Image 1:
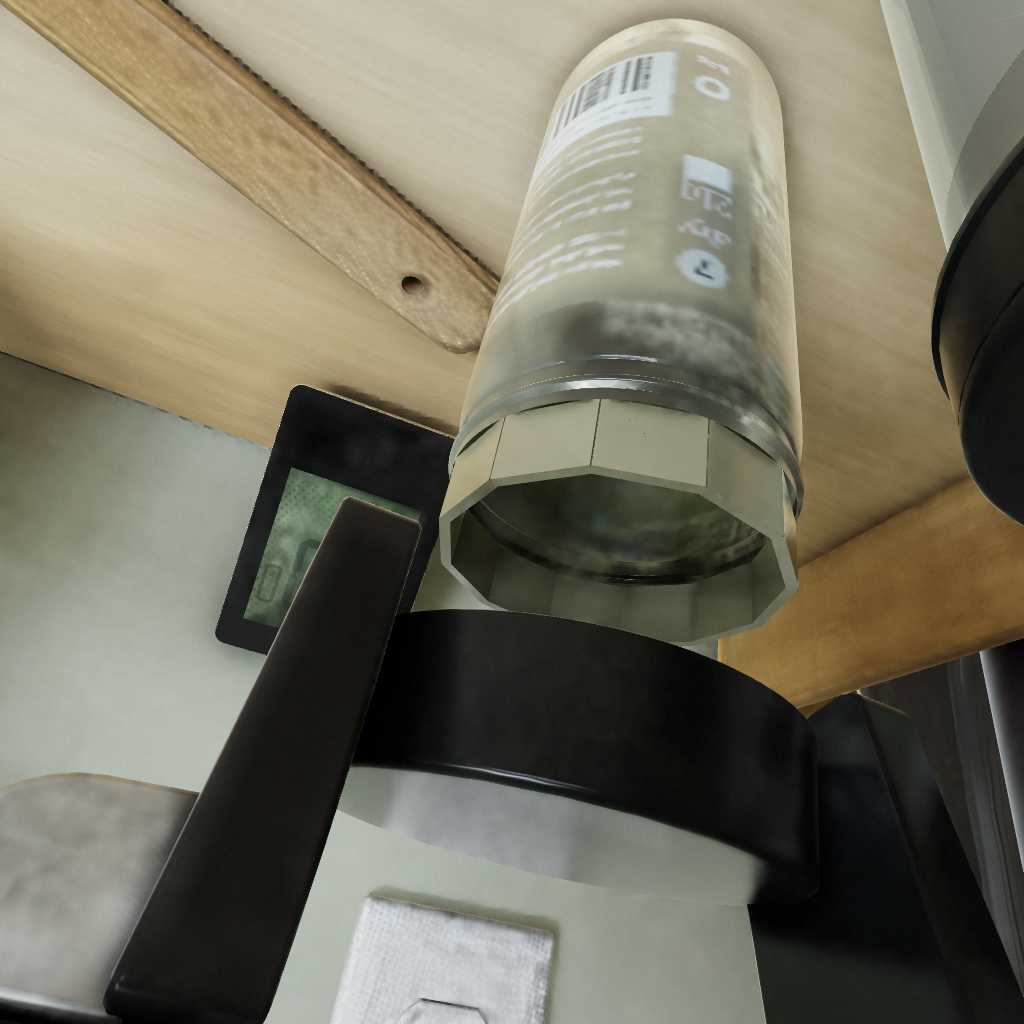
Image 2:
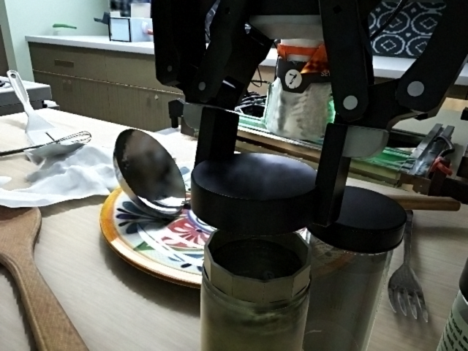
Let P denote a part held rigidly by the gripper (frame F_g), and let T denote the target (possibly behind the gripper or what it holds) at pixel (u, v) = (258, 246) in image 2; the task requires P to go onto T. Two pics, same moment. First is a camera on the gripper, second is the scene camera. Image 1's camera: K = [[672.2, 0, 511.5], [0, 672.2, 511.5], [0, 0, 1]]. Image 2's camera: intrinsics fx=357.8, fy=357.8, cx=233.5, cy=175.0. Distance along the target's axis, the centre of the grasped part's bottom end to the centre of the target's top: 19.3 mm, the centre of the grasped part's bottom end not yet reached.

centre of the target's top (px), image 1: [607, 575]
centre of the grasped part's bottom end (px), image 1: [562, 716]
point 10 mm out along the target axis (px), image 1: [598, 648]
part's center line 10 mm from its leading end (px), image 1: [546, 812]
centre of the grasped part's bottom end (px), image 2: [254, 203]
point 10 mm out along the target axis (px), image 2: [260, 226]
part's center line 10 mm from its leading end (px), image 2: [255, 180]
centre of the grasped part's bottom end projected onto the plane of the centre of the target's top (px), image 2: [251, 243]
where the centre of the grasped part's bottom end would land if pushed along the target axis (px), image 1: [584, 564]

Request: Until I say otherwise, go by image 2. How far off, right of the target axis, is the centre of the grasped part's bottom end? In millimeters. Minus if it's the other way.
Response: -3.0

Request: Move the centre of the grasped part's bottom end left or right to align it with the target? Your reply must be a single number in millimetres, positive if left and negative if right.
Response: -3.0

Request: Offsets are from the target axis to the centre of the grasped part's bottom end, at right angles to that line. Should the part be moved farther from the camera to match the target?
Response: No

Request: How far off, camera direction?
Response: 1.9 mm too far from the camera.

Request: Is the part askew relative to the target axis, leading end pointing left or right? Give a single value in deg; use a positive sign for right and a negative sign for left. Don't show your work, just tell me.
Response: +1.3

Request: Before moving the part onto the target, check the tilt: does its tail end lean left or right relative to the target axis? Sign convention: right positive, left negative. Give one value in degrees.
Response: -1.3

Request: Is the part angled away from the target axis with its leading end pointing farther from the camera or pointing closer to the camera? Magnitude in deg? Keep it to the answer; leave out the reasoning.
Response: 1.2° closer

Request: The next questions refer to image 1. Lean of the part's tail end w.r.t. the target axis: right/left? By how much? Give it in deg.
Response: 1.4° left

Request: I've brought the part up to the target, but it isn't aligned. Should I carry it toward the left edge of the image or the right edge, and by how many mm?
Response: The right edge, 3.0 mm

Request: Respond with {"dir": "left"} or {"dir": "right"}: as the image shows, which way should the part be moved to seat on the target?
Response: {"dir": "right"}
